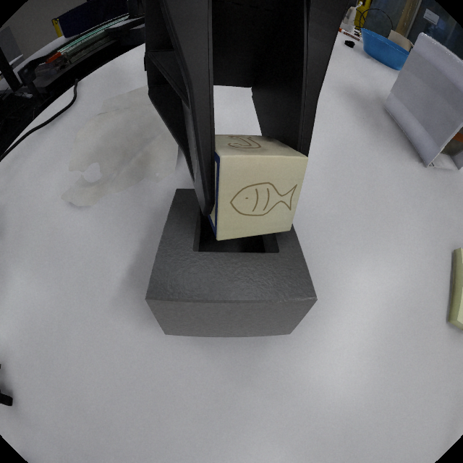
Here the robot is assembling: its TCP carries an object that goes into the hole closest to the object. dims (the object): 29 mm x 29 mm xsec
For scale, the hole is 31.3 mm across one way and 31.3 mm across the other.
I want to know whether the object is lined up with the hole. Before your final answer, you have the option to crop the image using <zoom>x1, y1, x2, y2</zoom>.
<zoom>150, 100, 340, 290</zoom>
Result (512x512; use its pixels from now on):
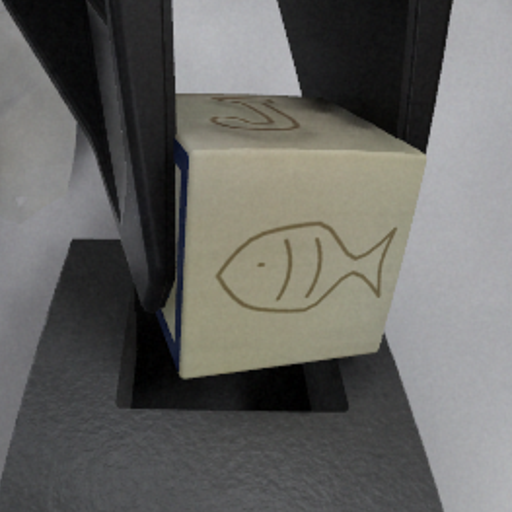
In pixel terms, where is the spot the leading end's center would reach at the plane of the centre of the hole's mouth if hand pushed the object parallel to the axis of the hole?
[248, 323]
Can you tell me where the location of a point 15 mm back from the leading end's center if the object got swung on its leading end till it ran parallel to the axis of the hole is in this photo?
[261, 221]
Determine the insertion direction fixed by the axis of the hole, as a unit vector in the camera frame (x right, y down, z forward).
[-0.06, 0.73, 0.68]
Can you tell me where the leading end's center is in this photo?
[250, 308]
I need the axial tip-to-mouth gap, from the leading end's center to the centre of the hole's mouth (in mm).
3
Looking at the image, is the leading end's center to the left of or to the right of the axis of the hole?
Right
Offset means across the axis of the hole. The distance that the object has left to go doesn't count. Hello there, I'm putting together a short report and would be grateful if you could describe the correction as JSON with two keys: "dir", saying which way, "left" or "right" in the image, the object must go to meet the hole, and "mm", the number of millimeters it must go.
{"dir": "left", "mm": 3}
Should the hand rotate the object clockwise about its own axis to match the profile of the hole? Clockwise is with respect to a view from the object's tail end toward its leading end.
Yes
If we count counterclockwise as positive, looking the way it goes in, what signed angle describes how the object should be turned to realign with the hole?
-15°
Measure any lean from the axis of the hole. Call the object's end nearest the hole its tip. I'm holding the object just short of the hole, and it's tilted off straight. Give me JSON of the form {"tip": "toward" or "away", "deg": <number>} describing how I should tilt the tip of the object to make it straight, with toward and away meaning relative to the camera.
{"tip": "away", "deg": 5}
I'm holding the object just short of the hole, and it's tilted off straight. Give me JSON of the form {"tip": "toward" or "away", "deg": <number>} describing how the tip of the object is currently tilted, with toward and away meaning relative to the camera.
{"tip": "toward", "deg": 5}
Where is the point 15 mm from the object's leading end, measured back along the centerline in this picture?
[261, 216]
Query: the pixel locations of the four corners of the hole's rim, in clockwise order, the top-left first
[134, 270], [315, 277], [350, 412], [114, 408]
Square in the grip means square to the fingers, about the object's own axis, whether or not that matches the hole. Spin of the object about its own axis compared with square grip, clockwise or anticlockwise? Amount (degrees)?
2° anticlockwise
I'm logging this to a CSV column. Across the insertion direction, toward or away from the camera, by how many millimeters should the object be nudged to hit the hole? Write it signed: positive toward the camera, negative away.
3
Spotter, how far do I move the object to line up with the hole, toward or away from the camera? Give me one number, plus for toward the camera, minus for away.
+3 mm
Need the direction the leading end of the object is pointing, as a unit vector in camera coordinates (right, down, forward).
[-0.07, 0.79, 0.60]
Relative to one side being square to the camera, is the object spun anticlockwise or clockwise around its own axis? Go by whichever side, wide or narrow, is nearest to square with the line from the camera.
Anticlockwise
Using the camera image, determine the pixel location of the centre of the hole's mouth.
[229, 332]
